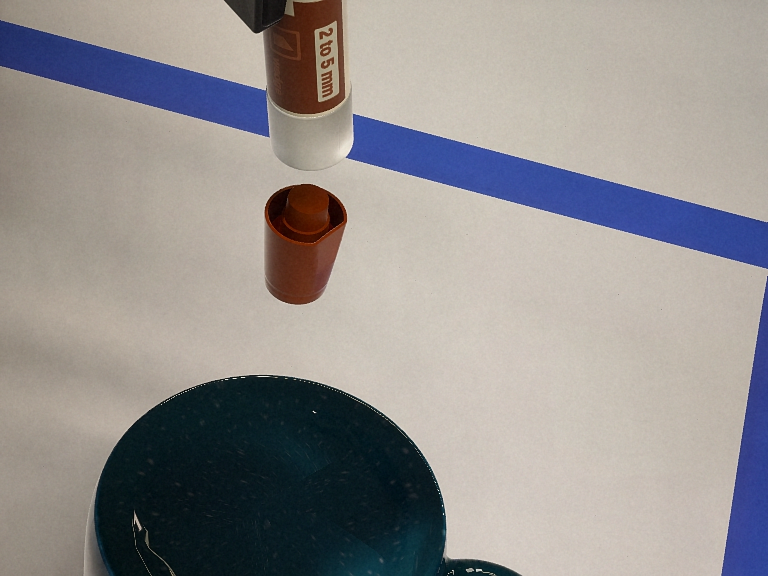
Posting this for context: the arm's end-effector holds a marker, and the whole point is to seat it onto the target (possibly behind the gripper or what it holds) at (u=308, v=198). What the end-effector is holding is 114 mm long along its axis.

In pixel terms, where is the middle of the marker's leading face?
(311, 140)

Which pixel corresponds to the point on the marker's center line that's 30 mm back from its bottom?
(306, 40)

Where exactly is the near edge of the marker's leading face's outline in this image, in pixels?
(307, 171)

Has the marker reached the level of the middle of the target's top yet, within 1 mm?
no

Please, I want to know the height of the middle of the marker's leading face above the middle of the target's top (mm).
20.1 mm

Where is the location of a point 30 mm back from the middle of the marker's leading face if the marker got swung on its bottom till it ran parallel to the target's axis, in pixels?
(328, 36)

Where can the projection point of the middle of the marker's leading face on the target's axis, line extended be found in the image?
(318, 134)

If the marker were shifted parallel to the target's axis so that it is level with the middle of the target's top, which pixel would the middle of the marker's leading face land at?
(301, 204)

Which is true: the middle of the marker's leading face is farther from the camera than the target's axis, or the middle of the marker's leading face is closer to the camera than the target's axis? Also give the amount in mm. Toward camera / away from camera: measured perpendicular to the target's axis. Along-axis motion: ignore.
closer, 2.3 mm

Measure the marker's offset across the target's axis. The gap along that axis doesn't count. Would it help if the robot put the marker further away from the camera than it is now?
Yes

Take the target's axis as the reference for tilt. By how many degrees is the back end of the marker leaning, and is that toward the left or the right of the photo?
8°, toward the left.

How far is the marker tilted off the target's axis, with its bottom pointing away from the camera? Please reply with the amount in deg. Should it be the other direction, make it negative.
4

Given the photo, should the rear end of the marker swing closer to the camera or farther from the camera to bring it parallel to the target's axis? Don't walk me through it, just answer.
farther

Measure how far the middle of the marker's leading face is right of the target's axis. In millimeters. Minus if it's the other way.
-1.2

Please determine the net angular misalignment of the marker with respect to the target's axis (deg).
9°
